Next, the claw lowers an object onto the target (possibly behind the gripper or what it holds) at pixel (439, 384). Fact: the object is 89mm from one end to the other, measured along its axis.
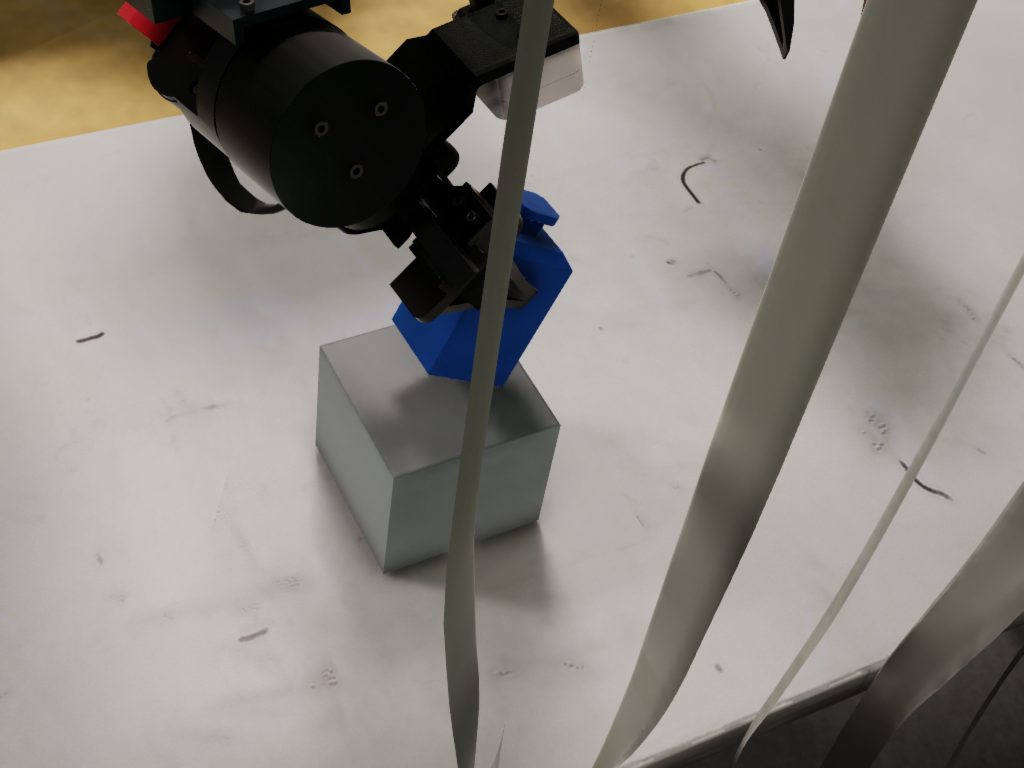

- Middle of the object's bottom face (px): (446, 353)
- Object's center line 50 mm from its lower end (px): (495, 270)
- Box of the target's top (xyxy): [318, 299, 561, 478]
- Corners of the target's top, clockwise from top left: (318, 344), (480, 299), (561, 424), (393, 478)
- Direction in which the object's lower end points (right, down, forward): [-0.48, 0.78, 0.41]
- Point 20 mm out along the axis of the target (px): (442, 357)
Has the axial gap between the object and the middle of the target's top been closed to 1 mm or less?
No
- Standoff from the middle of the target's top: 23 mm
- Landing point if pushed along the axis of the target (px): (442, 385)
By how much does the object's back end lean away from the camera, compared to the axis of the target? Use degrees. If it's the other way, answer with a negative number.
22
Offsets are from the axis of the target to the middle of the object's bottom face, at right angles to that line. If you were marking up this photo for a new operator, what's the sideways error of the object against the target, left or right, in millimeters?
Right, 2 mm
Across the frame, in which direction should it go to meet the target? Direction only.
left
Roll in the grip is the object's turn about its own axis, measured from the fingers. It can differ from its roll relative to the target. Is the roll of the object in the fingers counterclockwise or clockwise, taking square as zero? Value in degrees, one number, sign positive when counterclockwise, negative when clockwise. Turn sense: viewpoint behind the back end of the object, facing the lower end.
-1
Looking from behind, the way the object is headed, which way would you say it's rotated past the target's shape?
Clockwise.
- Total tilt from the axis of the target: 29°
